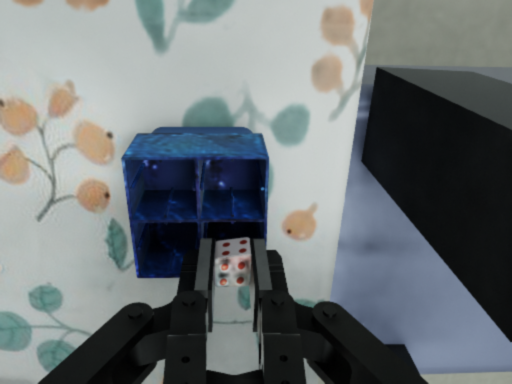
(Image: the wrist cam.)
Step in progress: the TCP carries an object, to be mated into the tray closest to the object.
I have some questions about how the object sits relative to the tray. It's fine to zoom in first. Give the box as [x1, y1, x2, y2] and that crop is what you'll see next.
[150, 160, 290, 300]
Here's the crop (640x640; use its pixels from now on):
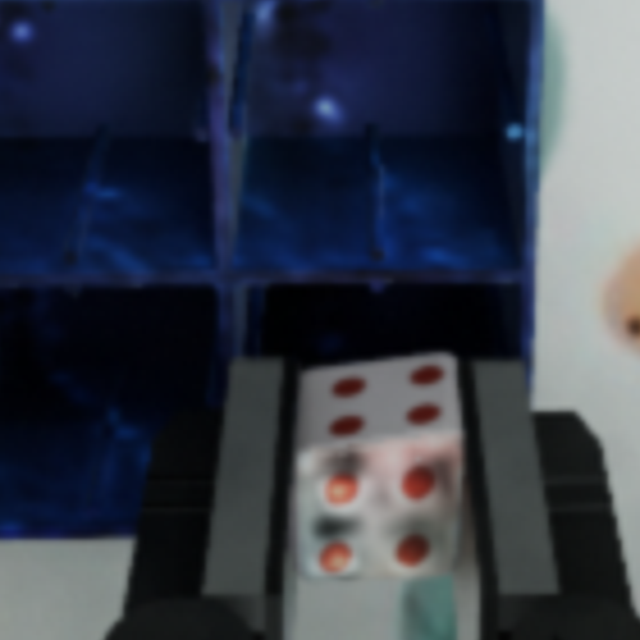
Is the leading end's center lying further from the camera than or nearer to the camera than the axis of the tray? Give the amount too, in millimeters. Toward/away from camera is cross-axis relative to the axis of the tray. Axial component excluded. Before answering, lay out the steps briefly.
Leading end at x=377, y=419, tray at x=378, y=408
Gap along the axis ≈ 2.6 mm
Pushed straight in, it lands at x=377, y=406
Its miss has a component of 1.5 px nearer to the camera
Scale that way ≈ 8.39 px/mm
Offset = 1.5 / 8.39 = 0.2 mm
Final answer: 0.2 mm nearer
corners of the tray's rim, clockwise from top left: x=232, y=285, x=522, y=281, x=514, y=523, x=240, y=528
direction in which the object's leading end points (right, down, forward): [-0.06, -0.42, 0.91]
